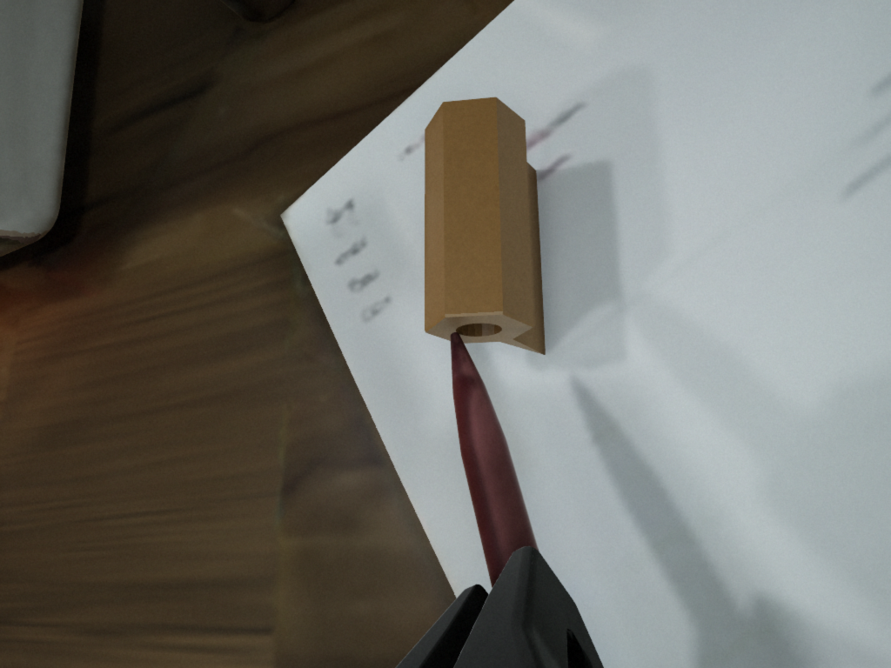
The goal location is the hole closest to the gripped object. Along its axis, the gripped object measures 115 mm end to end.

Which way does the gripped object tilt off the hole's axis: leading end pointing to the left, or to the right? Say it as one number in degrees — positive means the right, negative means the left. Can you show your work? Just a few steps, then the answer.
Leading end at (454, 333)
30 mm back along its center line: (484, 448)
If it were straight, that would be at (455, 472)
The difference has a component of 28.5 px to the right
At about 5.03 px/mm, that's 28.5 / 5.03 = 5.7 mm
Its tail end leans asin(5.7 / 30) = 11° that way, so its leading end points to the left
Answer: -11
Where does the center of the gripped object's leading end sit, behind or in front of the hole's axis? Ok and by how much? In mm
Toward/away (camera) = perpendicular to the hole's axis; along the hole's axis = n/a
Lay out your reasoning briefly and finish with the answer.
Leading end at (454, 333), hole at (478, 330)
Gap along the axis ≈ 1.6 mm
Pushed straight in, it lands at (454, 326)
Its miss has a component of 3.7 px toward the viewer
Scale that way ≈ 1.31 px/mm
Offset = 3.7 / 1.31 = 2.8 mm
Answer: In front, 2.8 mm
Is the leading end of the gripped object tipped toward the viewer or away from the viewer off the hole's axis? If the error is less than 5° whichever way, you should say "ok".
Away
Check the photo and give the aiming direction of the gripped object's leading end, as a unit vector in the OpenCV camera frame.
[-0.18, -0.73, 0.66]
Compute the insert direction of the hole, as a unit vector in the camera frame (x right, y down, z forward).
[-0.01, -0.96, 0.28]
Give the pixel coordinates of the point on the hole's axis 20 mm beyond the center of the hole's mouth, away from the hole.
(480, 419)
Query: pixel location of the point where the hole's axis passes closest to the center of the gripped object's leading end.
(479, 336)
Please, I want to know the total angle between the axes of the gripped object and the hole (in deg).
27°
